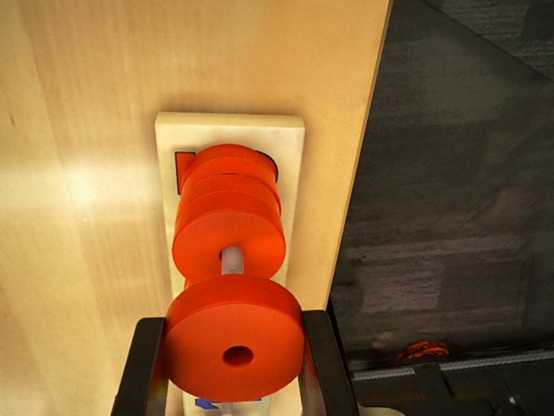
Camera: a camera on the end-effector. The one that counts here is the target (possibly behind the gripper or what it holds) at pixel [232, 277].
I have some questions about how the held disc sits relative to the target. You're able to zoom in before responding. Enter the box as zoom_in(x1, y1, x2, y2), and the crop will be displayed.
zoom_in(130, 176, 370, 416)
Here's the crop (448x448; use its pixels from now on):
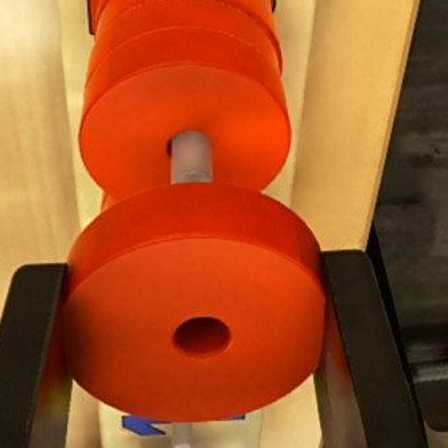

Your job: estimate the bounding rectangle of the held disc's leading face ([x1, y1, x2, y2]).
[64, 179, 324, 364]

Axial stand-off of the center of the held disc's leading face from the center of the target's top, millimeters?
19.7 mm

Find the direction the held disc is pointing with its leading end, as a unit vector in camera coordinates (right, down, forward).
[-0.09, -0.52, 0.85]

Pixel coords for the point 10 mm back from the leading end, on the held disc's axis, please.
(197, 336)

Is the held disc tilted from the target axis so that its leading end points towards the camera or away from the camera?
Away

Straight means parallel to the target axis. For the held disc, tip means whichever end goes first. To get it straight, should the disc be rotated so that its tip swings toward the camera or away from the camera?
Toward the camera

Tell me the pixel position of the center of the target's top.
(192, 189)

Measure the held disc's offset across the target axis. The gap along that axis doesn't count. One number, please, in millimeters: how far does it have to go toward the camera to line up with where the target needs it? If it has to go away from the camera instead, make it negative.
-2.1 mm

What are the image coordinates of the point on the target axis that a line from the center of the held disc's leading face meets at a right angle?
(194, 288)

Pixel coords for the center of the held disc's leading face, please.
(196, 279)

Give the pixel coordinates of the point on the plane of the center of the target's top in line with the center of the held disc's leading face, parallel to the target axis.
(194, 180)

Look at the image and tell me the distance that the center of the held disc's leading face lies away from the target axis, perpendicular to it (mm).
2.1 mm
